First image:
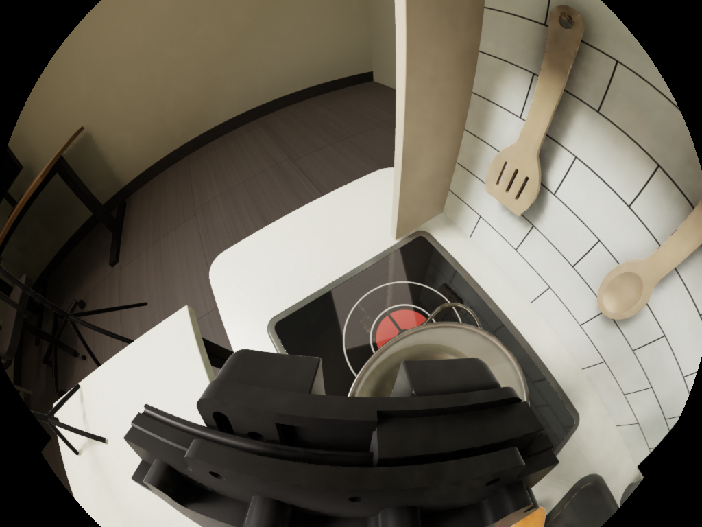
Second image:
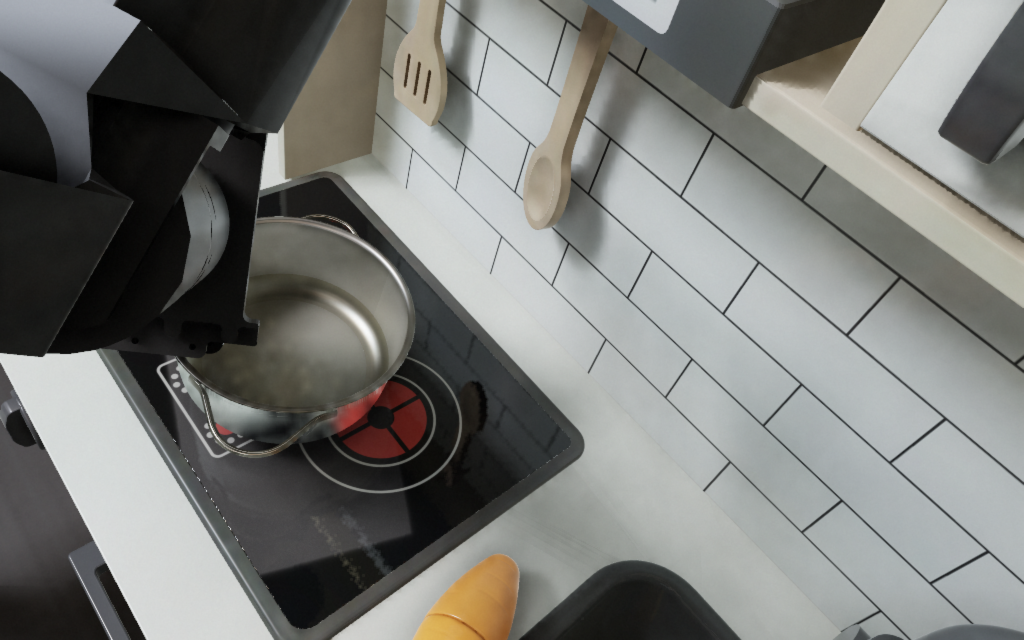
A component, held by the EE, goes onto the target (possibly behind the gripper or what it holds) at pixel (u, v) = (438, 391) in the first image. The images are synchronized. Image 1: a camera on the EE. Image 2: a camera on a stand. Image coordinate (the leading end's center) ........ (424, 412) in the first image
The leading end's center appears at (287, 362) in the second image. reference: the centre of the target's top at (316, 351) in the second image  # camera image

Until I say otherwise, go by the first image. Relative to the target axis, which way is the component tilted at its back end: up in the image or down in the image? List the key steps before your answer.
Leading end at (424, 412)
10 mm back along its center line: (427, 413)
If it were straight, that would be at (426, 413)
The difference has a component of 0.7 px down in the image
At about 1.29 px/mm, that's 0.7 / 1.29 = 0.5 mm
Its back end leans asin(0.5 / 10) = 3° that way, so its leading end points up in the image
Answer: down
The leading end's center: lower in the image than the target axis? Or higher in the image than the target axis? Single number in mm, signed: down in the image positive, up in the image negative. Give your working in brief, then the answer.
Leading end at (424, 412), target at (438, 391)
Gap along the axis ≈ 9.8 mm
Pushed straight on, it lands at (421, 411)
Its miss has a component of 18.1 px down in the image
Scale that way ≈ 1.17 px/mm
Offset = 18.1 / 1.17 = 15.5 mm
Answer: +15.5
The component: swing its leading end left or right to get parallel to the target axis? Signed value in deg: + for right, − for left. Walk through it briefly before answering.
Leading end at (424, 412)
10 mm back along its center line: (427, 413)
If it were straight, that would be at (426, 413)
The difference has a component of 1.1 px right
At about 1.34 px/mm, that's 1.1 / 1.34 = 0.8 mm
Its back end leans asin(0.8 / 10) = 5° that way, so its leading end points left
Answer: +5
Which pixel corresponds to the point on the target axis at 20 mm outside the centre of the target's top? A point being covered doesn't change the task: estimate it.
(445, 390)
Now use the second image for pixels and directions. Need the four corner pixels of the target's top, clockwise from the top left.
(59, 260), (327, 175), (575, 442), (298, 639)
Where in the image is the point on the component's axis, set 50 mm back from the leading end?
(294, 307)
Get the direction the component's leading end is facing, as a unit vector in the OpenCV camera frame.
[-0.31, 0.59, 0.75]
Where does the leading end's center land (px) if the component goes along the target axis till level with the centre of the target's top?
(287, 372)
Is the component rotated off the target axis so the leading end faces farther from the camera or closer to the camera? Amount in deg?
farther, 3 degrees
